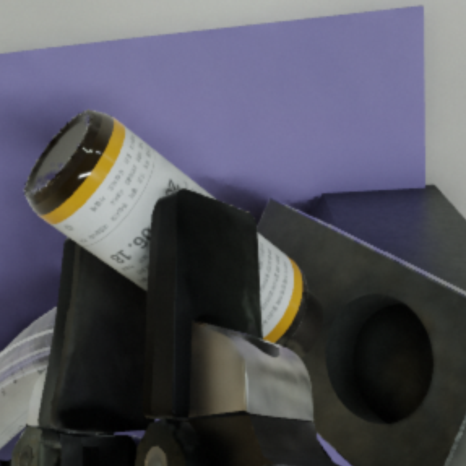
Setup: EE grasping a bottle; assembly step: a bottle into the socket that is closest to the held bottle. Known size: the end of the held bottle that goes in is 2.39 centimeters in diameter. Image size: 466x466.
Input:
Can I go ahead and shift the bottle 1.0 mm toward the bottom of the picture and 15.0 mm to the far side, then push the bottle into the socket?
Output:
No. That move goes the wrong way. Tilt the bottle's rear end 16° toward the bottom of the picture and 6° to the near side, pivoting on its leading end. Shift the bottle 1.0 mm toward the bottom of the picture and 15.0 mm to the near side. Then push it straight in.

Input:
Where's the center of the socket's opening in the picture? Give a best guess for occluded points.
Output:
(375, 355)

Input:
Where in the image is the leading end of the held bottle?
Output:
(291, 325)

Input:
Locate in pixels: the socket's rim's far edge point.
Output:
(326, 341)

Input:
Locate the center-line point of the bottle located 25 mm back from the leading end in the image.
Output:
(216, 270)

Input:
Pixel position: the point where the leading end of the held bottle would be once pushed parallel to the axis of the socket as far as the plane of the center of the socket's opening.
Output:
(321, 335)
